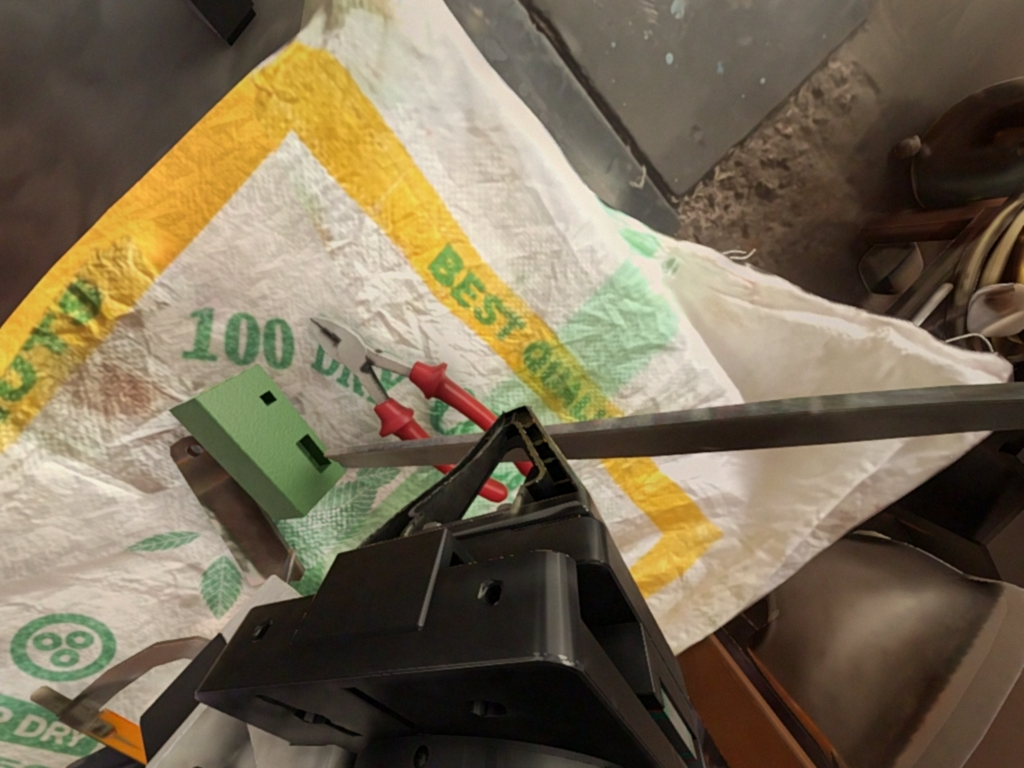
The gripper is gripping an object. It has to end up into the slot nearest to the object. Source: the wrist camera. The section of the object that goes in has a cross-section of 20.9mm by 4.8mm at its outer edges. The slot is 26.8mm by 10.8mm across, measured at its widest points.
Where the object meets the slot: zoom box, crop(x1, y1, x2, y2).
crop(260, 390, 430, 560)
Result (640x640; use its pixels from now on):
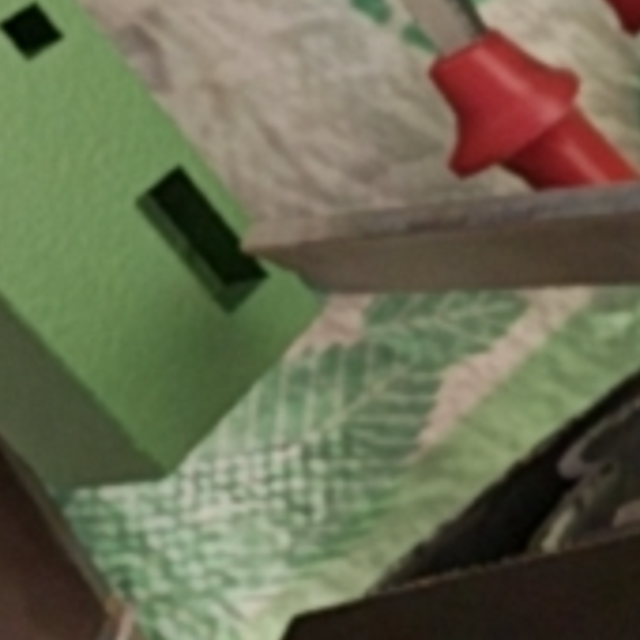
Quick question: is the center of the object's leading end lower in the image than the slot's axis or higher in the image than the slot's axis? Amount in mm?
lower, 7.1 mm
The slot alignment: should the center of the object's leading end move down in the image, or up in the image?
up
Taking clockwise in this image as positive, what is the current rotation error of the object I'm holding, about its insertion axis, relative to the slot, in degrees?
-25°
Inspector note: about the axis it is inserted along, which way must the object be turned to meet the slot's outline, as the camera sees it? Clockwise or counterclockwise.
clockwise
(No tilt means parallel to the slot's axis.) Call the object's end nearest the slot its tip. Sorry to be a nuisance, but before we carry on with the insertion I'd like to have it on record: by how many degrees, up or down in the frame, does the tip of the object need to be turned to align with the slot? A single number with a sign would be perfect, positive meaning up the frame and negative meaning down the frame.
-4°
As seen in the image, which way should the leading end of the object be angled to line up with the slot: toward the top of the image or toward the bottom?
bottom
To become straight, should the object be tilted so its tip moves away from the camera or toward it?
It should be tilted so its tip moves toward the camera.
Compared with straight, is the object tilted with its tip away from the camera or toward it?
It's tilted with its tip away from the camera.
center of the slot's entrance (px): (204, 240)
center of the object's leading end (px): (299, 261)
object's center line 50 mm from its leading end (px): (489, 245)
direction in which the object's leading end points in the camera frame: [-0.83, 0.16, 0.54]
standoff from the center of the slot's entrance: 24.6 mm
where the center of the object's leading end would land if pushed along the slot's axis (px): (209, 280)
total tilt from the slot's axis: 7°
